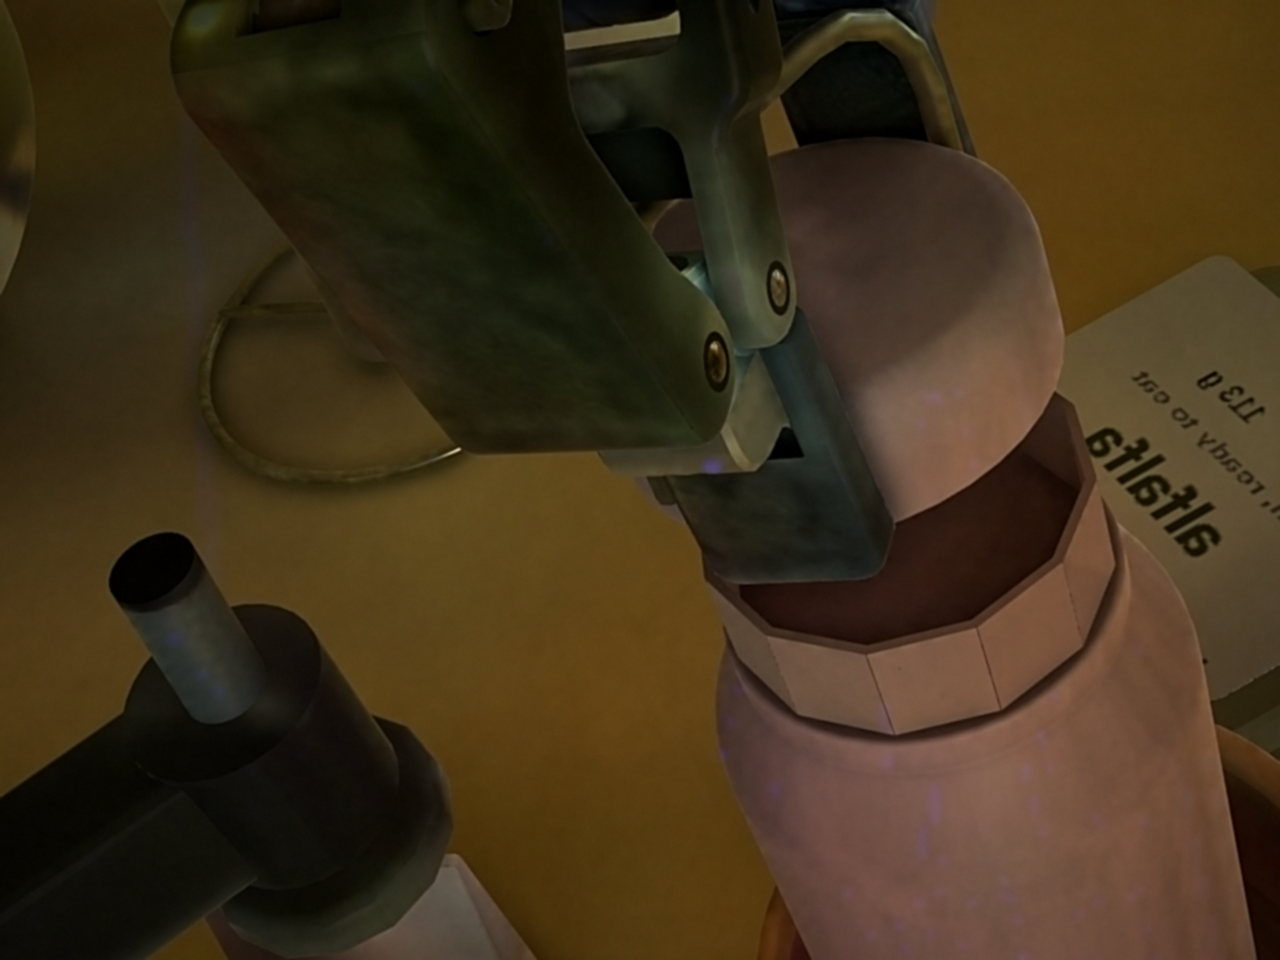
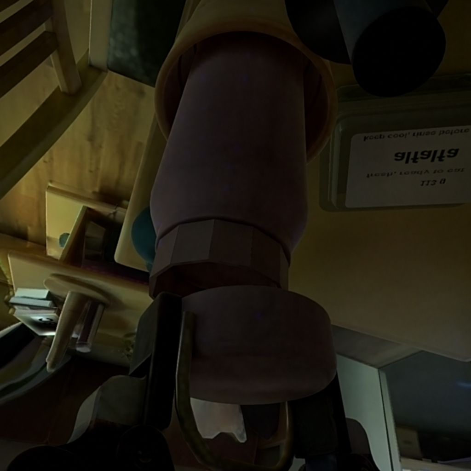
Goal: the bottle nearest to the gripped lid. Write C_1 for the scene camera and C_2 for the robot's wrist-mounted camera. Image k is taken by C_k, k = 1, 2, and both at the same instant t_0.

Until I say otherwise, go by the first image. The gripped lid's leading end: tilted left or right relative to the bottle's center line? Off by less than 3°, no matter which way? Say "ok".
ok
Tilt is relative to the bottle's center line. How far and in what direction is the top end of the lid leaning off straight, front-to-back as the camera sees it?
4° away from the camera
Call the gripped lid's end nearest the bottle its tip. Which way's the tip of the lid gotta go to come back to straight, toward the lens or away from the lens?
Away
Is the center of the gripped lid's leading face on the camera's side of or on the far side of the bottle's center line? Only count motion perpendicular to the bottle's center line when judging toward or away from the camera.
far side
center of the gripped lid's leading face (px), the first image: (838, 382)
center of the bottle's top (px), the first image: (889, 491)
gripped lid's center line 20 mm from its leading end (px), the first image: (796, 264)
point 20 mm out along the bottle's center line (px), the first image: (855, 384)
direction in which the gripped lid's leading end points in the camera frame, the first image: [0.32, 0.71, 0.63]
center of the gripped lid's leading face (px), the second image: (245, 326)
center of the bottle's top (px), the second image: (217, 298)
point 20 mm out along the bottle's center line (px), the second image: (210, 350)
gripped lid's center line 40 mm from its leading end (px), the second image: (246, 455)
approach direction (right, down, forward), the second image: [0.09, -0.79, 0.61]
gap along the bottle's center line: 10.6 mm
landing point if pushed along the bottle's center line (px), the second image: (247, 300)
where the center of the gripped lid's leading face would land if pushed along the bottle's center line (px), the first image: (856, 437)
